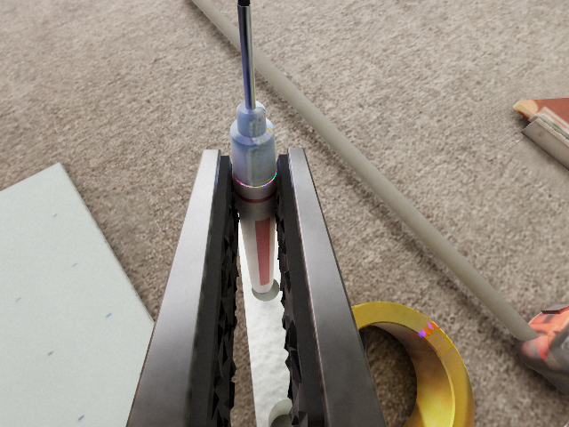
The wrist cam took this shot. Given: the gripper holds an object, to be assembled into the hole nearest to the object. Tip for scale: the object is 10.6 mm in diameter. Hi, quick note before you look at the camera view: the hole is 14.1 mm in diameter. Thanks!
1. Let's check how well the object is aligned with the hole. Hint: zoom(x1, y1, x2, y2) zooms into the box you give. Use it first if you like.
zoom(220, 230, 330, 340)
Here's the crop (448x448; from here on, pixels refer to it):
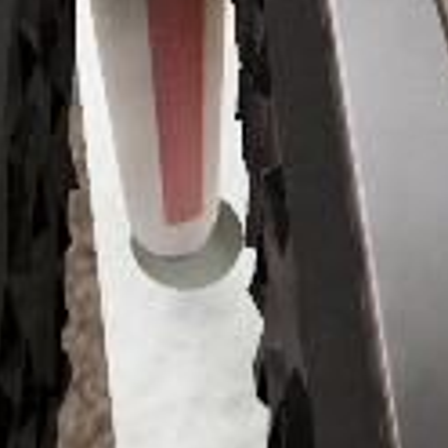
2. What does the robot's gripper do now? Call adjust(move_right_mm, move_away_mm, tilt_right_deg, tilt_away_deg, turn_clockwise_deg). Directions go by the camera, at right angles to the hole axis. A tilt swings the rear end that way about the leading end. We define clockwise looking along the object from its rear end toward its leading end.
adjust(1.6, 0.3, 0, 14, 0)
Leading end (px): (174, 236)
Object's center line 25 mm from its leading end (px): (169, 164)
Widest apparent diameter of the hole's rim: 114 px
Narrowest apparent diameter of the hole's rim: 101 px
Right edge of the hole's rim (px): (244, 234)
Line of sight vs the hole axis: 31 degrees
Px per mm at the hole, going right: 8.1
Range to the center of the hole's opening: 14.8 cm
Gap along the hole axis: 0.11 cm
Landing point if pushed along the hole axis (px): (174, 240)
